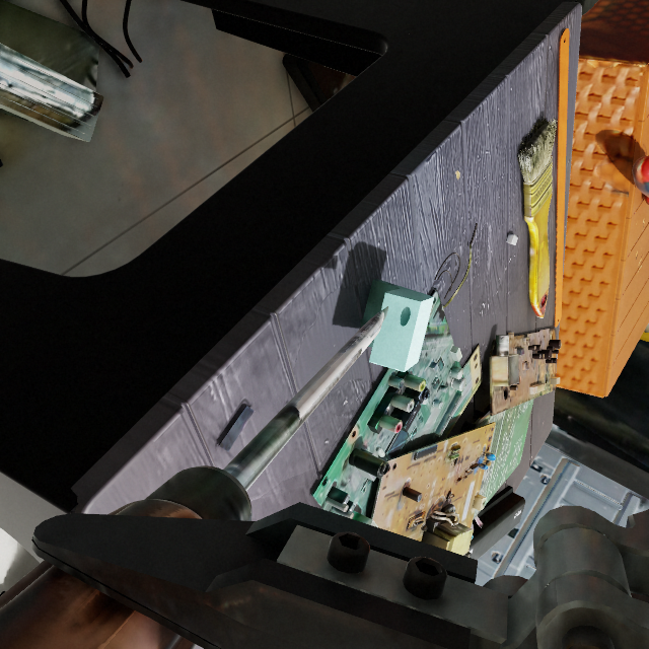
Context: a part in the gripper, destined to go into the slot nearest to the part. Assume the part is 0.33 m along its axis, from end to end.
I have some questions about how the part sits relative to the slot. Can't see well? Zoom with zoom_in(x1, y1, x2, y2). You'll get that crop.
zoom_in(320, 250, 430, 360)
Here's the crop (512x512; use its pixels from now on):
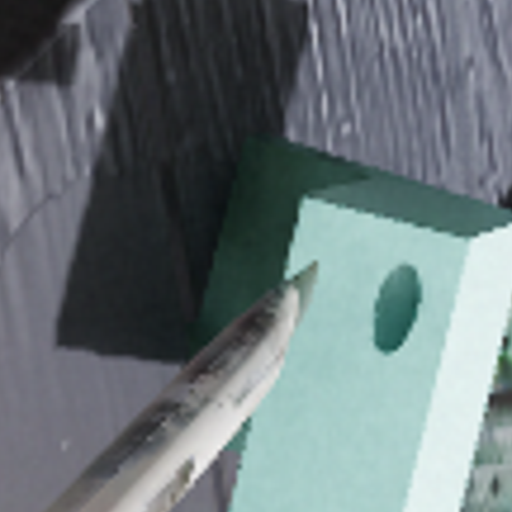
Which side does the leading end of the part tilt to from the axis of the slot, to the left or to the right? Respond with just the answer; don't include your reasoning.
left
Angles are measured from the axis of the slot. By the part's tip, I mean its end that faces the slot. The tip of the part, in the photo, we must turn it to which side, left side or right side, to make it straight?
right
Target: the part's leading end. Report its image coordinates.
(310, 287)
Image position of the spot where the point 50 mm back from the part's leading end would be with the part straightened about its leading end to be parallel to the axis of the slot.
(176, 335)
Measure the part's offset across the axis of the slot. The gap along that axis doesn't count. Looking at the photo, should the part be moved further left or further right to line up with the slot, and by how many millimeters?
Further right, 6.6 mm
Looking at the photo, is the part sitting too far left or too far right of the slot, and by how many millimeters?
Too far left, 6.6 mm
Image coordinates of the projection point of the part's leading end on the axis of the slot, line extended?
(373, 318)
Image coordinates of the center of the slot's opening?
(396, 308)
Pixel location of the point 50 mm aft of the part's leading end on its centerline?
(216, 392)
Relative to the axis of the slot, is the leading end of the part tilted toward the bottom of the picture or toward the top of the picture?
up
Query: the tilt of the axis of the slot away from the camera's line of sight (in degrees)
13°
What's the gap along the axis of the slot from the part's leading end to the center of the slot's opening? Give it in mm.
Hard to tell from nearly end-on: roughly 0 to 36 mm. A look from the side would settle it.
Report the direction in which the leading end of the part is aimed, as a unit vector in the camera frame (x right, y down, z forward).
[0.24, -0.20, 0.95]
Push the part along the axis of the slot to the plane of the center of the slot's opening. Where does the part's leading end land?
(334, 279)
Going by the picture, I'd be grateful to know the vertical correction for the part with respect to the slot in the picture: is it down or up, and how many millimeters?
Down, 2.9 mm
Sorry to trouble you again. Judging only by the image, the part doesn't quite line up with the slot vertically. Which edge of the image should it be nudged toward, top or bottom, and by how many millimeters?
Bottom, 2.9 mm
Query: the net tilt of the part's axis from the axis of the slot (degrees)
7°
